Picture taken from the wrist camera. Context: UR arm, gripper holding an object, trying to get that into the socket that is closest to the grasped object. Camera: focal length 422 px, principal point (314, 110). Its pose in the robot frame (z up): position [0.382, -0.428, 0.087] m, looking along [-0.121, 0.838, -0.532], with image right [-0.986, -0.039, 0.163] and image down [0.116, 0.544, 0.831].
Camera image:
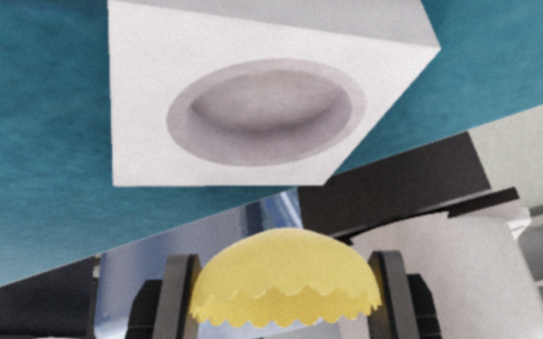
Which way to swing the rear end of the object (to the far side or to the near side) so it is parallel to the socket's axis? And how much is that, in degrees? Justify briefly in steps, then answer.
If it were straight, the object would be seen about 74° from end-on
It's seen about 72° from end-on
Its rear end leans 74 - 72 = 2° to the near side, so its leading end points to the far side
=> far side, 2 deg
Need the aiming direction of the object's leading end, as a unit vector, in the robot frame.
[-0.10, 0.02, -0.99]
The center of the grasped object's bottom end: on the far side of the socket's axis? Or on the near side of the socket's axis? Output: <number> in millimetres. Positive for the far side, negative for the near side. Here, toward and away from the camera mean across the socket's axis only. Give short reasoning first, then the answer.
Leading end at (284, 236), socket at (270, 122)
Gap along the axis ≈ 30.5 mm
Pushed straight in, it lands at (272, 142)
Its miss has a component of 20.1 px to the far side
Scale that way ≈ 1.63 px/mm
Offset = 20.1 / 1.63 = 12.3 mm
=> 12.3
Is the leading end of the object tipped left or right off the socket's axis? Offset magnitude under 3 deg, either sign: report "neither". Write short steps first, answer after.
Leading end at (284, 236)
20 mm back along its center line: (286, 315)
If it were straight, that would be at (294, 314)
The difference has a component of 7.9 px left
At about 3.96 px/mm, that's 7.9 / 3.96 = 2.0 mm
Its rear end leans asin(2.0 / 20) = 6° that way, so its leading end points right
=> right
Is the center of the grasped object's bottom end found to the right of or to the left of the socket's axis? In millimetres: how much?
0.0 mm
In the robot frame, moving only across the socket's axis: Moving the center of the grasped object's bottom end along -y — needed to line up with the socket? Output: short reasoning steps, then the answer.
Move right ≈ 0.0 mm, along [-1.00, -0.02, 0.00]
Move to the far side ≈ -12.3 mm, along [-0.02, 1.00, 0.00]
y: 0.0 × -0.02 + -12.3 × 1.0 = -12.3 mm
=> yes
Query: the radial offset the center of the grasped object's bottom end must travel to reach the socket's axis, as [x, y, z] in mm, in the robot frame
[0.2, -12.3, 0.0]
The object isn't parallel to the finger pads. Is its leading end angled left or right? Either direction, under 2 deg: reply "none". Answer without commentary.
none
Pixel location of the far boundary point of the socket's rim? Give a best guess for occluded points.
(275, 159)
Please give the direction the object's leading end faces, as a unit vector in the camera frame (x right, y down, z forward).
[-0.06, -0.83, 0.56]
